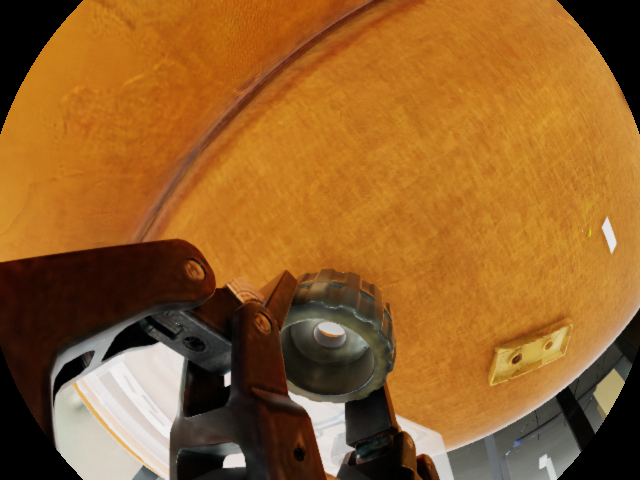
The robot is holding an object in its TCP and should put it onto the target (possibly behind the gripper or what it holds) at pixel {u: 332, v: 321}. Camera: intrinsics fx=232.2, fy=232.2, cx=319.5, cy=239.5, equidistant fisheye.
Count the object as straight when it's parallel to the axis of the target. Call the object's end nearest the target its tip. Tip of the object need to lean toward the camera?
Yes

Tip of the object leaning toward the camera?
No

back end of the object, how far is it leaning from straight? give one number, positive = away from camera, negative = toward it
-3°
